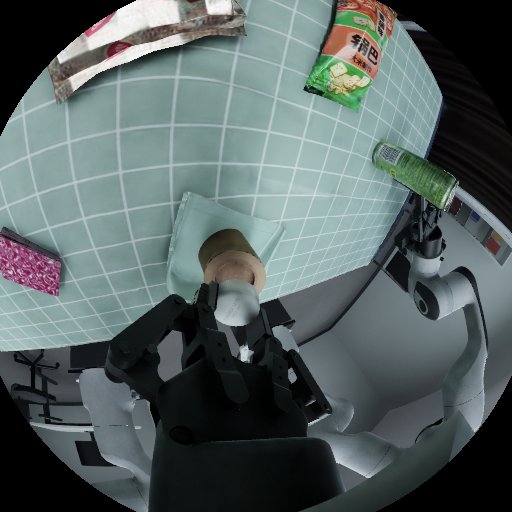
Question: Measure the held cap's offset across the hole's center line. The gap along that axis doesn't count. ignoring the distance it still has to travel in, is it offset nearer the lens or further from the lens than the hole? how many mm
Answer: nearer the lens, 3 mm
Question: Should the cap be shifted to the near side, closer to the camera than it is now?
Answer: No
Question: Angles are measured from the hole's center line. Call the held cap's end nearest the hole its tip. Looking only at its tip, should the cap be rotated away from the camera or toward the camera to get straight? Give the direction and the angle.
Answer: Away from the camera, 6°
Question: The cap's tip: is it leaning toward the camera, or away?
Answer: toward
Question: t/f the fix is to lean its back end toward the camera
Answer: true
